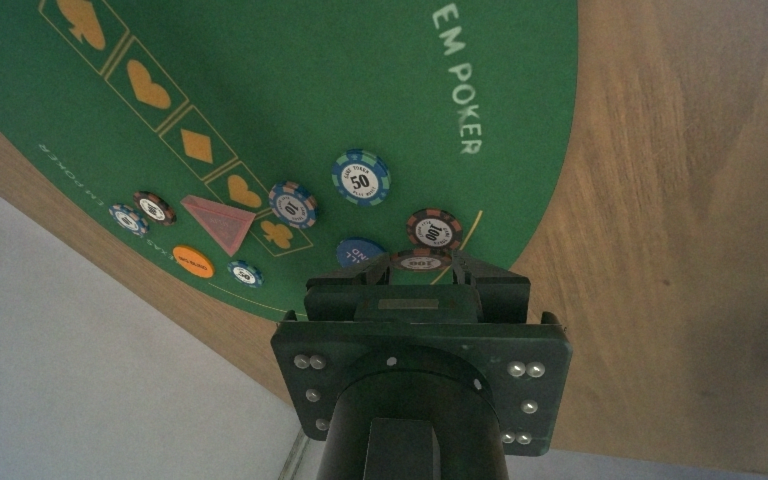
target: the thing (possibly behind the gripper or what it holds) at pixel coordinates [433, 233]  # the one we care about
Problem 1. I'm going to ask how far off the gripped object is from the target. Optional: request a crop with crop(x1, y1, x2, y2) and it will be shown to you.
crop(360, 180, 490, 310)
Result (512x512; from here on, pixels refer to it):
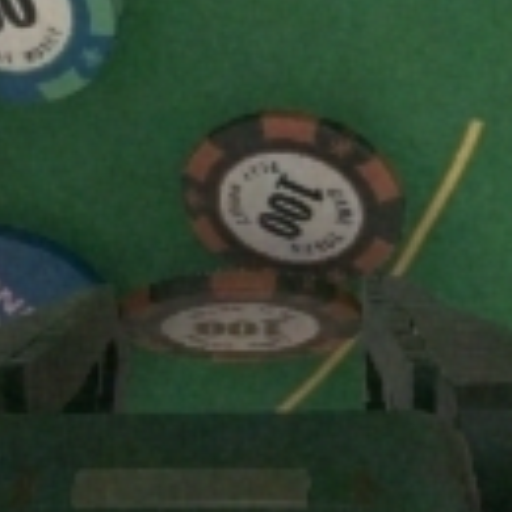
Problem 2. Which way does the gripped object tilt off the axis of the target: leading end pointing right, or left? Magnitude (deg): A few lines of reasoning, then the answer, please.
Leading end at (239, 310)
10 mm back along its center line: (240, 369)
If it were straight, that would be at (225, 354)
The difference has a component of 18.1 px right
At about 6.33 px/mm, that's 18.1 / 6.33 = 2.9 mm
Its rear end leans asin(2.9 / 10) = 17° that way, so its leading end points left
Final answer: 17 degrees left
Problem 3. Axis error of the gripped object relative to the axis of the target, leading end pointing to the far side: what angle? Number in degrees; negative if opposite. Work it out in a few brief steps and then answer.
If it were straight, the gripped object would be seen about 47° from end-on
It's seen about 72° from end-on
Its rear end leans 72 - 47 = 25° to the far side, so its leading end points to the near side
Final answer: -25
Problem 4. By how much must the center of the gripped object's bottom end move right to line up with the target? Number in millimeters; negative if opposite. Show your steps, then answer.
Leading end at (239, 310), target at (288, 209)
Gap along the axis ≈ 26.1 mm
Pushed straight on, it lands at (271, 207)
Its miss has a component of 17.5 px left
Scale that way ≈ 5.68 px/mm
Offset = 17.5 / 5.68 = 3.1 mm
Final answer: 3.1
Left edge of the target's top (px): (180, 178)
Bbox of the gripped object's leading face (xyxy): [117, 268, 363, 345]
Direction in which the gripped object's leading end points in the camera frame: [0.03, -0.93, 0.37]
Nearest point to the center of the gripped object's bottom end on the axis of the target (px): (258, 313)
